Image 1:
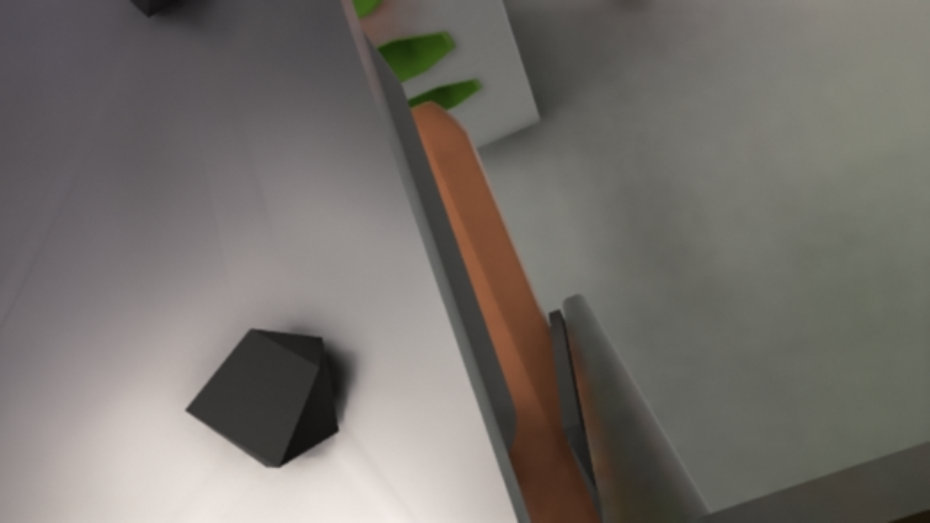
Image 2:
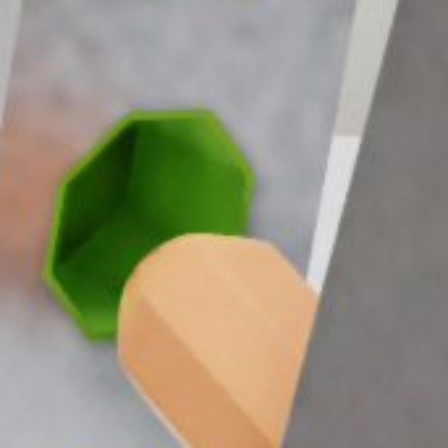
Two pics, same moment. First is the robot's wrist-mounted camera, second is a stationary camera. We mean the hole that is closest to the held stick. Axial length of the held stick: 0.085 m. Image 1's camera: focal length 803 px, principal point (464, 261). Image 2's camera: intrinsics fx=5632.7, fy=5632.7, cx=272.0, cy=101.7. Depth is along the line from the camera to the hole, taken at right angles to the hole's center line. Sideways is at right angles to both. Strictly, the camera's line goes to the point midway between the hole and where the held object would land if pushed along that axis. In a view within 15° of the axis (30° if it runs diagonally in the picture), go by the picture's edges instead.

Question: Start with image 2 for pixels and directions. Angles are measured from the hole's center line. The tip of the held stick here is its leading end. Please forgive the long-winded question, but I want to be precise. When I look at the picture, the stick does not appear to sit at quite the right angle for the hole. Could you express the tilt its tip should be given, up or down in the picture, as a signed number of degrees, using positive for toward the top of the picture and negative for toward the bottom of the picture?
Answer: -13°
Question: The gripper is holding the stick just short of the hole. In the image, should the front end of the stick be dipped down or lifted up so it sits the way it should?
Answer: down
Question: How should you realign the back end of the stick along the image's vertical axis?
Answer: Tilt it up
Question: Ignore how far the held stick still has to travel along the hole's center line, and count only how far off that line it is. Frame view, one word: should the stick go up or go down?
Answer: up
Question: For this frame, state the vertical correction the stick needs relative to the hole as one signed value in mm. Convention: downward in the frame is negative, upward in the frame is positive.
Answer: +3.5 mm
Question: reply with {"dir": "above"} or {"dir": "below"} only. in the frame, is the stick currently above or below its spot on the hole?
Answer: {"dir": "below"}
